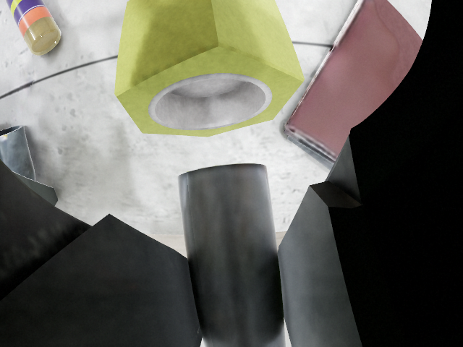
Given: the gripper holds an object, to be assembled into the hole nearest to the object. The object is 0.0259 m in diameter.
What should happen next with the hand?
Shift the object 12.2 mm towards the camera. Then push it straight in.

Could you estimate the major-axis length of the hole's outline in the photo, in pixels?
112

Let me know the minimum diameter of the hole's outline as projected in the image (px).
49

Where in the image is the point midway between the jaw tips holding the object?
[236, 260]

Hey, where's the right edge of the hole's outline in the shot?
[265, 101]

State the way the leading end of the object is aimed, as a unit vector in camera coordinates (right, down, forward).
[-0.13, -0.98, 0.13]

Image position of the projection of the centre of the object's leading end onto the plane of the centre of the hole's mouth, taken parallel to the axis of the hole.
[215, 124]

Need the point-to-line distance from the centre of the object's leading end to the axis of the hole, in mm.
12.2
